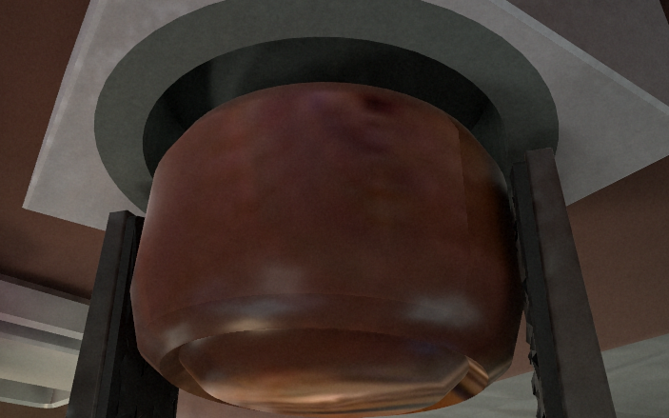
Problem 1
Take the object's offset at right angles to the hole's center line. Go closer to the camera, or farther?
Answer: Closer.
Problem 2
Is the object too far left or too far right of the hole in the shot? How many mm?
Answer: Right, 1 mm
